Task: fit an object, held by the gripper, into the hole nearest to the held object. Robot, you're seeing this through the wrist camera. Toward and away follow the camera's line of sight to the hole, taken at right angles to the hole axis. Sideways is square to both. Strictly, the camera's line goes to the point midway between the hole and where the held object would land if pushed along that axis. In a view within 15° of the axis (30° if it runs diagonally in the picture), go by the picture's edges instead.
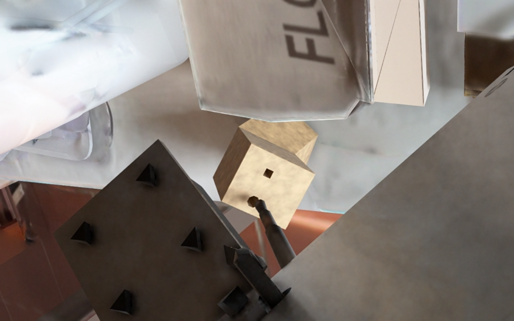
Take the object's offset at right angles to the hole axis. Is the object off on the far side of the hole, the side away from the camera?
No
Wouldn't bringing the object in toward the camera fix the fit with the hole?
No
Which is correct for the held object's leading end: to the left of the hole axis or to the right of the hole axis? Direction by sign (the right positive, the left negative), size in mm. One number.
2.7
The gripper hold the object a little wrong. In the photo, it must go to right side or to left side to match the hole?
Left side
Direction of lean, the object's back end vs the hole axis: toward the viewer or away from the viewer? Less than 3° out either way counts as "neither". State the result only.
neither
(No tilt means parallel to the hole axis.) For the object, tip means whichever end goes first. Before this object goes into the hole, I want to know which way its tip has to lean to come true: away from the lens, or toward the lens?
Toward the lens
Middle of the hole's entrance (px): [253, 201]
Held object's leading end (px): [259, 204]
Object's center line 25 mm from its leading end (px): [266, 218]
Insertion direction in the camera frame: [-0.17, -0.24, 0.95]
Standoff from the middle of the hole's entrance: 12.6 mm
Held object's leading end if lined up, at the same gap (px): [256, 208]
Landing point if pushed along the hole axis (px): [256, 197]
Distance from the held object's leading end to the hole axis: 3.1 mm
